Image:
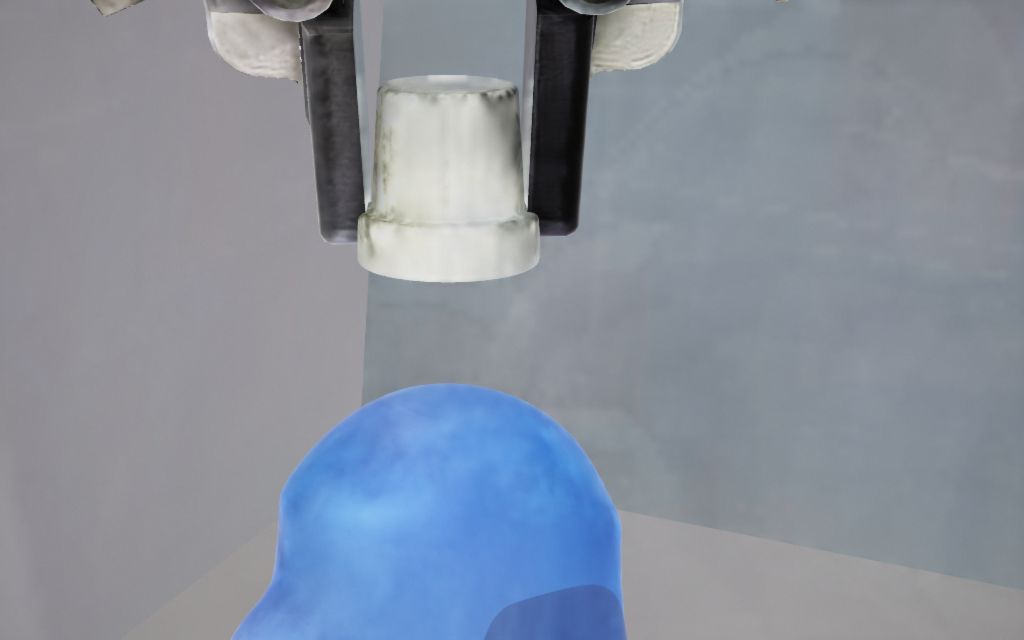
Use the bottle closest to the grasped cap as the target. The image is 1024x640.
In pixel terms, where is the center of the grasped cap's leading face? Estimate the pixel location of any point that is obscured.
(448, 261)

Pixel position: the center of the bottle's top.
(446, 392)

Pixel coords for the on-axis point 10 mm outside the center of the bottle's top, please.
(450, 327)

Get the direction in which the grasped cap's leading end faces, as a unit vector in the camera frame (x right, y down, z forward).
[-0.01, 0.96, 0.26]

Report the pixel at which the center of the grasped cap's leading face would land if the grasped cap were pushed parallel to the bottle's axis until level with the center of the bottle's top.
(439, 408)

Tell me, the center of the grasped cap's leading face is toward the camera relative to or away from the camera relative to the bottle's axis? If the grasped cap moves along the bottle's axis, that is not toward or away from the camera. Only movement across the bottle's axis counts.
toward

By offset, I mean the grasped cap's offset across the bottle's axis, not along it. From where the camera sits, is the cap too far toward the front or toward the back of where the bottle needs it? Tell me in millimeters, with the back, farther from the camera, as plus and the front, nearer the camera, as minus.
-7.1 mm

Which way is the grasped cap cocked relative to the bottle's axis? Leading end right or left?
right

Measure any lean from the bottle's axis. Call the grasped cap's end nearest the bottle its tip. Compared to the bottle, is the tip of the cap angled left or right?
Right.

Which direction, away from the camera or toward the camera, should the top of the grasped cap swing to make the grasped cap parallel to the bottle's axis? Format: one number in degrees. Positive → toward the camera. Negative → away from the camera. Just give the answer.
1

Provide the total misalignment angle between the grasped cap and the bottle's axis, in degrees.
4

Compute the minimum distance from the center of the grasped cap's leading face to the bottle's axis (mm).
7.1
